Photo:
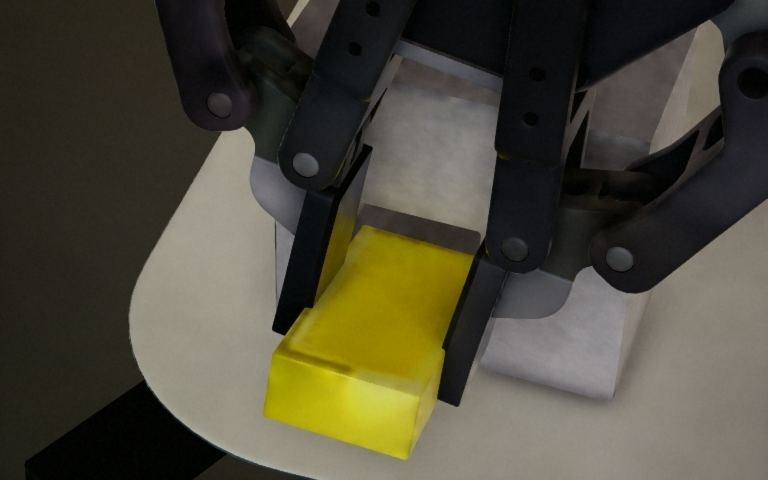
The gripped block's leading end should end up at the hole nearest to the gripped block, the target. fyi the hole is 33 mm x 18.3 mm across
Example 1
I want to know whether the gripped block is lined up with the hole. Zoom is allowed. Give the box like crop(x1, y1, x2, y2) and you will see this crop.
crop(190, 10, 660, 480)
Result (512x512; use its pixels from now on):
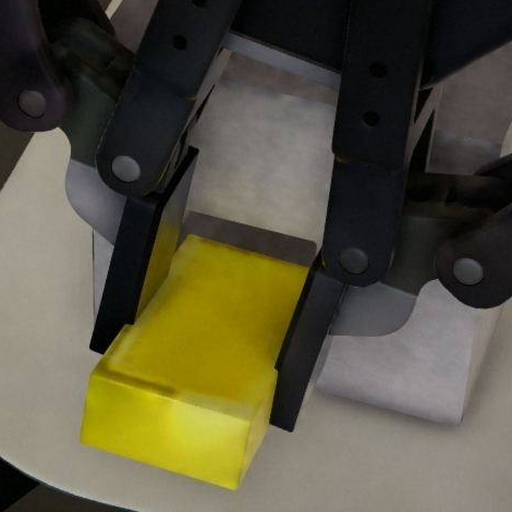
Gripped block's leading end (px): x=253, y=284
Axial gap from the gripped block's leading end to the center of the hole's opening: 4 mm
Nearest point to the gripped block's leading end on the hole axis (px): x=228, y=269
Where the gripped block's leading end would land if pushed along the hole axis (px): x=259, y=272
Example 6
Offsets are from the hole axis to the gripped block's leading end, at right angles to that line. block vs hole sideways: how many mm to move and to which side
6 mm, left
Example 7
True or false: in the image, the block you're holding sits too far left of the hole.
False
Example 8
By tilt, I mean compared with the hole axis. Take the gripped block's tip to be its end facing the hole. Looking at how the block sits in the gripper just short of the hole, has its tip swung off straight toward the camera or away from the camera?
Its tip has swung 15° away from the camera.
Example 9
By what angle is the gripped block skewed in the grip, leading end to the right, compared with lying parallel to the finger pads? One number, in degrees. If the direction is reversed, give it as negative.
0
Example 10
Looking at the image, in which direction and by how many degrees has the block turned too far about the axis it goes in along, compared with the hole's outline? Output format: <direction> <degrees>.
clockwise 4
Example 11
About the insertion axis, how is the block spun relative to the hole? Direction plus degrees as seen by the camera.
CW 4°
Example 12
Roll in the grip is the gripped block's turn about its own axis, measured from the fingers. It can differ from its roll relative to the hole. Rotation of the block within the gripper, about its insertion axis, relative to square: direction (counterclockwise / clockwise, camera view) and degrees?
counterclockwise, 6°
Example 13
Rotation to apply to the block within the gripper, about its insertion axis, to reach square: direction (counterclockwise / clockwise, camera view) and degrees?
clockwise, 6°
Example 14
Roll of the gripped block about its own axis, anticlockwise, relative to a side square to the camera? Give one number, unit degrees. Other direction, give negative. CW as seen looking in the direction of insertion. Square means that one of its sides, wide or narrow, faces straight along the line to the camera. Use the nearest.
17
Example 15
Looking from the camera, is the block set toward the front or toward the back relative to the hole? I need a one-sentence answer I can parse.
It is set toward the back.
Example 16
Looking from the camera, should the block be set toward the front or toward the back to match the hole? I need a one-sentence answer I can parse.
It should be set toward the front.
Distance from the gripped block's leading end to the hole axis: 6 mm
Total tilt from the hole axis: 15°
